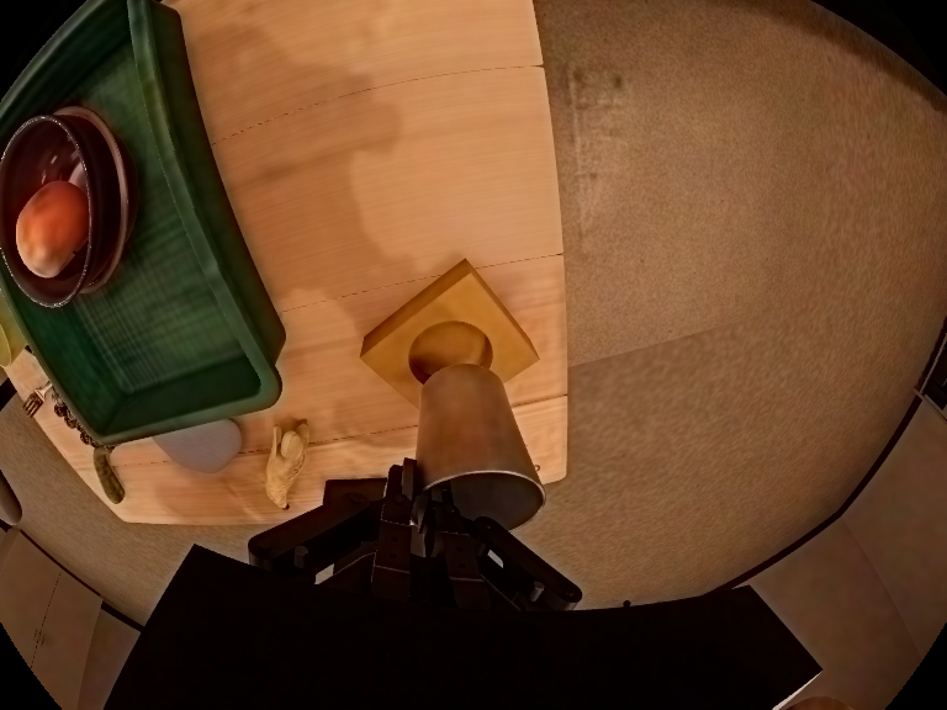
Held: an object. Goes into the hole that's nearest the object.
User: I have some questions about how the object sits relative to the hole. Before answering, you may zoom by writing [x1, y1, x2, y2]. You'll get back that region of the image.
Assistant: [330, 220, 680, 570]
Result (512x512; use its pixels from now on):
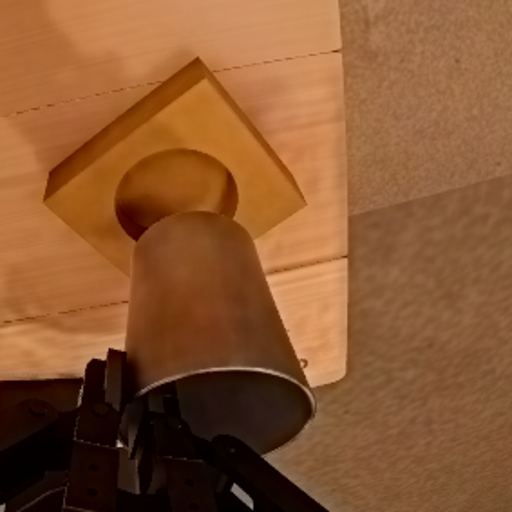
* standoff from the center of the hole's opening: 36.9 mm
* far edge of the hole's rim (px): [184, 251]

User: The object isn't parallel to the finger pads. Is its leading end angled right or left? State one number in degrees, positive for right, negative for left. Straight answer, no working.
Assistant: -5.0
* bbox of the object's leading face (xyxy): [132, 209, 253, 299]

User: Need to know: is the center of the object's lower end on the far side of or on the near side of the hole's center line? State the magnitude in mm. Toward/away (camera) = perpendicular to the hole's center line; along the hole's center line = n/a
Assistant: far side, 8.2 mm

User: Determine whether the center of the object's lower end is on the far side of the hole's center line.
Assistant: yes
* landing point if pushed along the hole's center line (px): [186, 214]
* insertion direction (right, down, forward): [-0.13, -0.55, 0.83]

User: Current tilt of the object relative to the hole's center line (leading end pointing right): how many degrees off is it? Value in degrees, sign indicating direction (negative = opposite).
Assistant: 1.6

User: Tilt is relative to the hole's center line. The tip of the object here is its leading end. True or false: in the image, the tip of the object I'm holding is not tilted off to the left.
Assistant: True
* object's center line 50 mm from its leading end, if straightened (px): [206, 333]
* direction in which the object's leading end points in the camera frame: [-0.11, -0.58, 0.81]
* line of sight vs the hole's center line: 34.0°
